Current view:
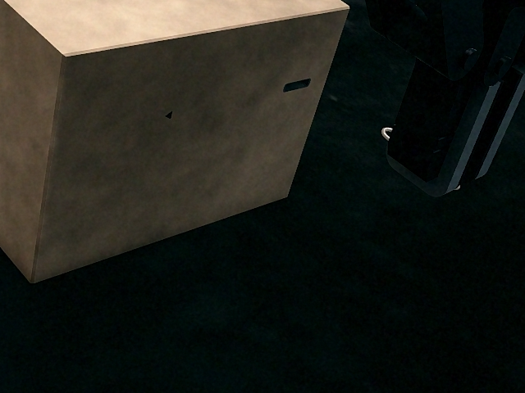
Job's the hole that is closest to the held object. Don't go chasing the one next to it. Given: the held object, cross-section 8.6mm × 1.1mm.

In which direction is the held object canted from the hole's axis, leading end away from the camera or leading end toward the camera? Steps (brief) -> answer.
Leading end at [384, 128]
20 mm back along its center line: [433, 169]
If it were straight, that would be at [434, 166]
The difference has a component of 1.1 px away from the camera
At about 1.44 px/mm, that's 1.1 / 1.44 = 0.8 mm
Its tail end leans asin(0.8 / 20) = 2° that way, so its leading end points toward the camera
=> toward
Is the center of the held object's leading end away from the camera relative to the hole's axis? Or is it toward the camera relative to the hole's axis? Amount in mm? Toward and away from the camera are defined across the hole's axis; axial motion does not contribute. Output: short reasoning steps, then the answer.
Leading end at [384, 128], hole at [297, 85]
Gap along the axis ≈ 32.1 mm
Pushed straight in, it lands at [311, 72]
Its miss has a component of 3.9 px away from the camera
Scale that way ≈ 1.77 px/mm
Offset = 3.9 / 1.77 = 2.2 mm
=> 2.2 mm away
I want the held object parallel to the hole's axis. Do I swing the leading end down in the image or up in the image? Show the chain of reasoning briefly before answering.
Leading end at [384, 128]
20 mm back along its center line: [433, 169]
If it were straight, that would be at [434, 166]
The difference has a component of 3.5 px down in the image
At about 3.57 px/mm, that's 3.5 / 3.57 = 1.0 mm
Its tail end leans asin(1.0 / 20) = 3° that way, so its leading end points up in the image
=> down
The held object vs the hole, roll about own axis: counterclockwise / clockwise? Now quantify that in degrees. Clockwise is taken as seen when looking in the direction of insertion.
9 degrees clockwise
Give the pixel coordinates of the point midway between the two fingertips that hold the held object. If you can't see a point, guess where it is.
[441, 149]
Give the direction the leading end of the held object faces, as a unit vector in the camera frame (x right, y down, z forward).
[-0.63, -0.62, 0.47]
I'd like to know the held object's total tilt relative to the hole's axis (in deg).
4
